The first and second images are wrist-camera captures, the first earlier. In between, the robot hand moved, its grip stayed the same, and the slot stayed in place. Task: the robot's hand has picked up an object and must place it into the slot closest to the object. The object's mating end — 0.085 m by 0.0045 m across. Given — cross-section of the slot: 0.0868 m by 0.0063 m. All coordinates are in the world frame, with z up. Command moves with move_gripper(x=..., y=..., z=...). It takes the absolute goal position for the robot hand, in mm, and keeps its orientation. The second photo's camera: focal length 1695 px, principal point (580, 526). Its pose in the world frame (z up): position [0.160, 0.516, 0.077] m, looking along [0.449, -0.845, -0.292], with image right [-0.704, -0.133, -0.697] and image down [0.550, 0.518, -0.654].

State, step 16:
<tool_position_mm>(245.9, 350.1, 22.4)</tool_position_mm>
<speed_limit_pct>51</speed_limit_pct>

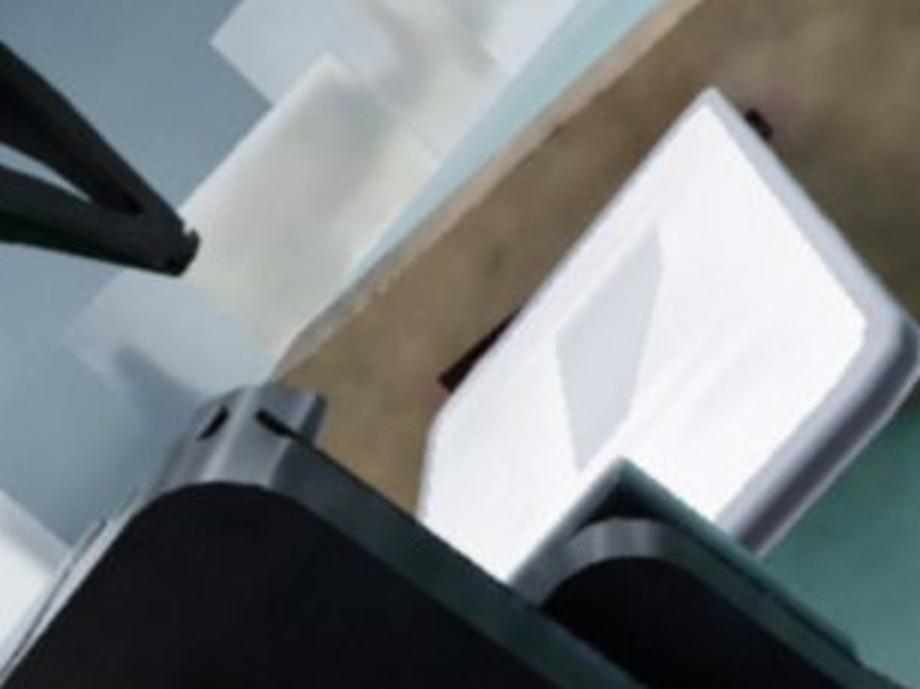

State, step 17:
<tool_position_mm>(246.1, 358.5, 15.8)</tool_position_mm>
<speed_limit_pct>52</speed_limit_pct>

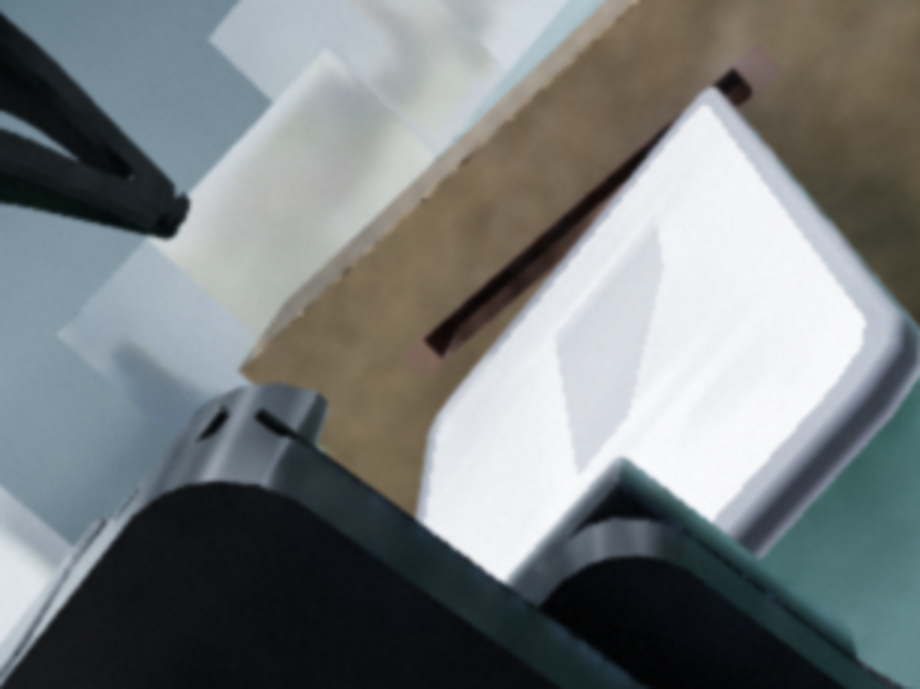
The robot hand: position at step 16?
(245.9, 350.1, 22.4)

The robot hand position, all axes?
(246.1, 358.5, 15.8)

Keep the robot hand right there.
move_gripper(x=246.1, y=358.5, z=15.8)

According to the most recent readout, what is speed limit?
52%
